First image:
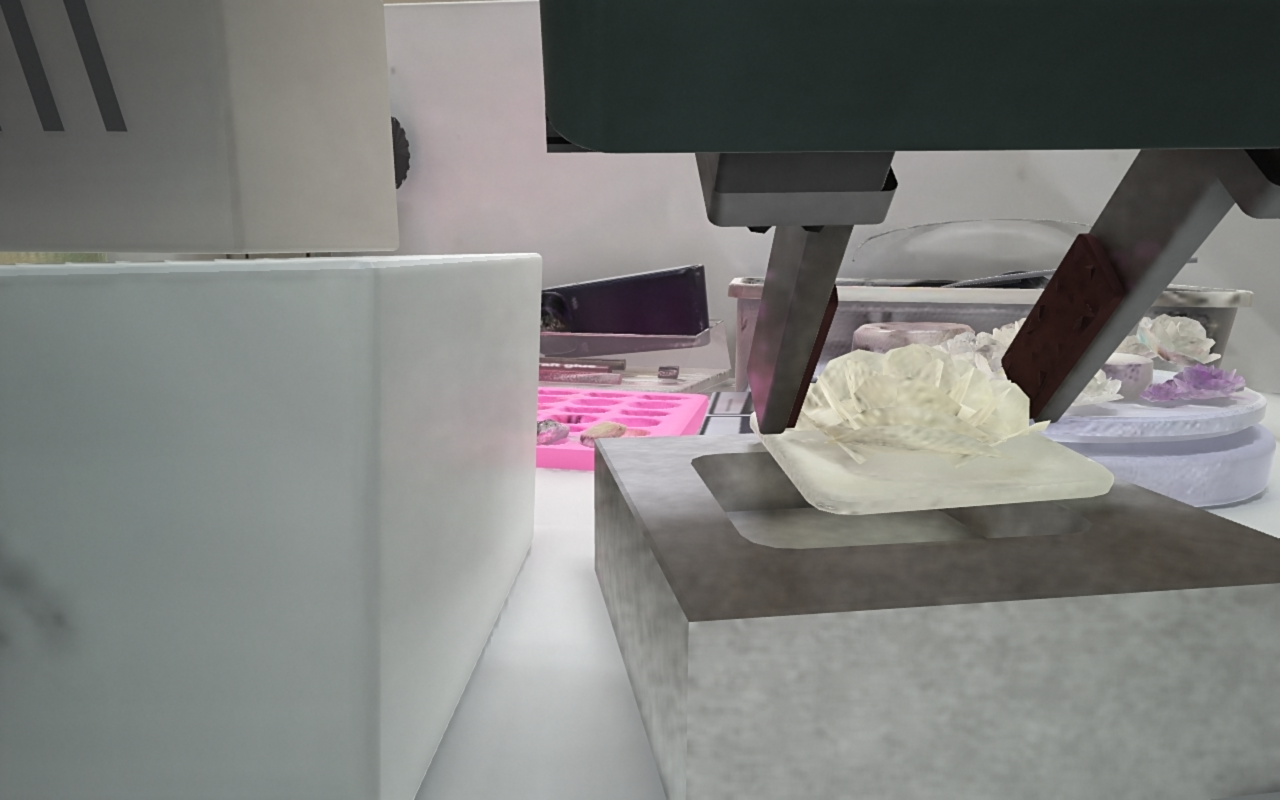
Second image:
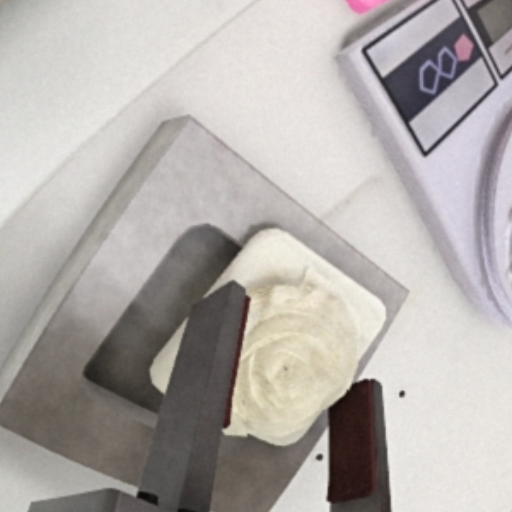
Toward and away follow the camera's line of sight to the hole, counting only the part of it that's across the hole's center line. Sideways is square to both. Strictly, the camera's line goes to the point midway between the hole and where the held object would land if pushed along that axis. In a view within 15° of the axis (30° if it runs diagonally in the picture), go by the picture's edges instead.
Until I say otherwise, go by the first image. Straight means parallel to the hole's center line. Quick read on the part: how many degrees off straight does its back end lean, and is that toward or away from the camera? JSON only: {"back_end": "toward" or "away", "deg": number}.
{"back_end": "toward", "deg": 5}
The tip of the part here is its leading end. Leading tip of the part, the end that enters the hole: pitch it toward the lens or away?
Toward the lens
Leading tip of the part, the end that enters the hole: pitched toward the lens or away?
Away
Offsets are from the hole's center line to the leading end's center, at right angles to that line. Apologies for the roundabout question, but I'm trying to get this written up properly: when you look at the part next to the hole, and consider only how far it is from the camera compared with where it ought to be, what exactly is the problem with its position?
It's too far from the camera
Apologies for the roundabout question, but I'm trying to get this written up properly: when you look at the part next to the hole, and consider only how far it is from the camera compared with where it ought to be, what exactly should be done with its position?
Move it closer to the camera
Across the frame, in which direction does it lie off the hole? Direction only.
right
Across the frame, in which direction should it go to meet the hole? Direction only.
left
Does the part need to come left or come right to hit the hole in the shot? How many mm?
Left, 8.7 mm
